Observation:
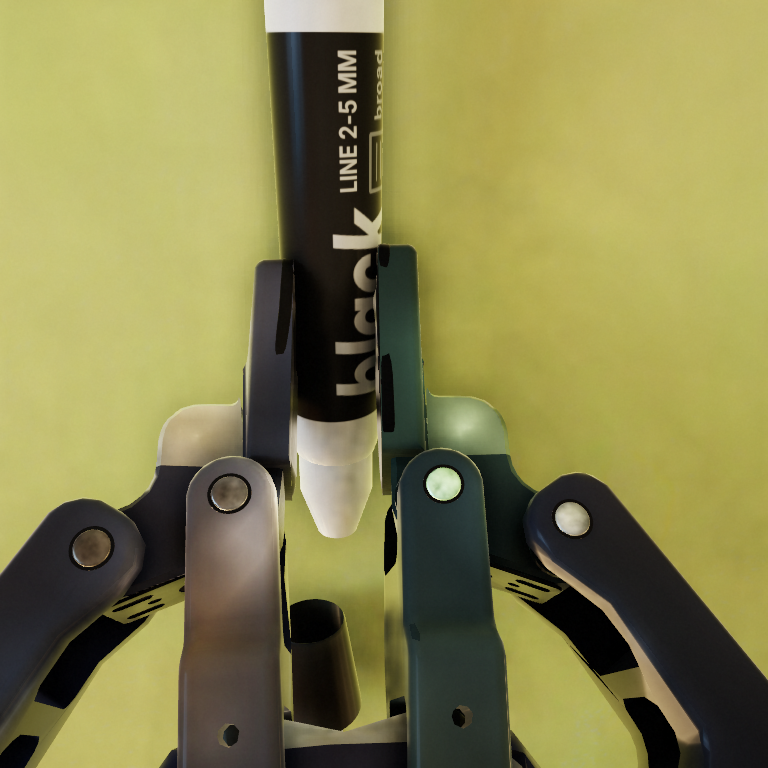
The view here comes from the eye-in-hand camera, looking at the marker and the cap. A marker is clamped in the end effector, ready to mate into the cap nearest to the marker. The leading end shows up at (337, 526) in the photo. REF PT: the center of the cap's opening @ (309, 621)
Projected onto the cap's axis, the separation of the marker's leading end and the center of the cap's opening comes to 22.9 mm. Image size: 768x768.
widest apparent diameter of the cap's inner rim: 68 px
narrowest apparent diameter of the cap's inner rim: 43 px
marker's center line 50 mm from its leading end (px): (331, 293)
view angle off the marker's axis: 55.1°
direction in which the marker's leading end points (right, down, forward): [-0.01, 0.91, 0.41]
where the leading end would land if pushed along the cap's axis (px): (346, 618)
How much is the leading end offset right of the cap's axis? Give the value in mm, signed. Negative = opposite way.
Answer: 7.9
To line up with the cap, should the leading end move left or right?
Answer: left
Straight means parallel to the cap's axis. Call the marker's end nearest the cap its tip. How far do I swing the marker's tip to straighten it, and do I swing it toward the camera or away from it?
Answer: 3.9°, toward the camera
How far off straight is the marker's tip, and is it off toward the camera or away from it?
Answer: 3.9°, away from the camera
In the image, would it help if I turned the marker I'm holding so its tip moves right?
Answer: Yes
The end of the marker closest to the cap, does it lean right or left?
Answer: It leans left.
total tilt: 5.1°
